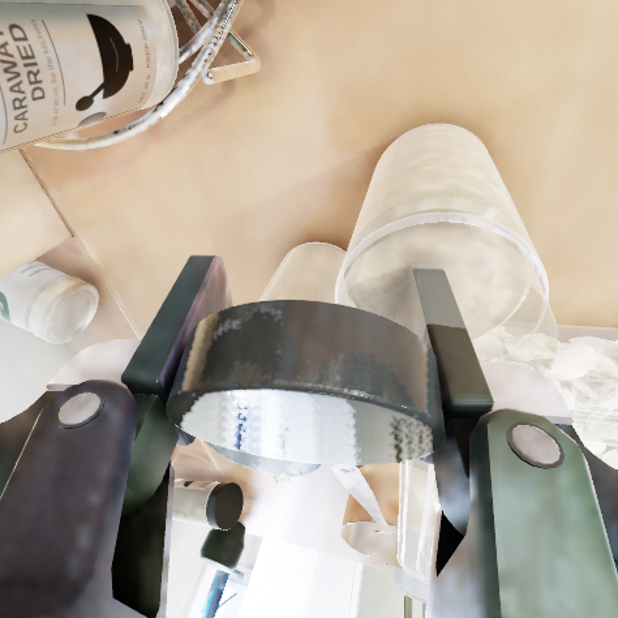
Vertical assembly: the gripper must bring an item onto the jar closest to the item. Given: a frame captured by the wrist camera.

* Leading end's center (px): (309, 368)
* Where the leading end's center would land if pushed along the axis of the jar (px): (320, 336)
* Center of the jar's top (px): (432, 349)
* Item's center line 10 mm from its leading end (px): (304, 423)

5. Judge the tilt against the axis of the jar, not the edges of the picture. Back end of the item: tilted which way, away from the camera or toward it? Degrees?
Away from the camera, 16°

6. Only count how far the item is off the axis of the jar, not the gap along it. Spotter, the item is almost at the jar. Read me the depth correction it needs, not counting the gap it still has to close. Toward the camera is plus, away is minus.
+2.3 mm

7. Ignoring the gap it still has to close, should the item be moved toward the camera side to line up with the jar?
Yes
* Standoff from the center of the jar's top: 8.8 mm
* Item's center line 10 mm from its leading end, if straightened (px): (293, 414)

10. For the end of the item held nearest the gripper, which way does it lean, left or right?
right
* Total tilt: 18°
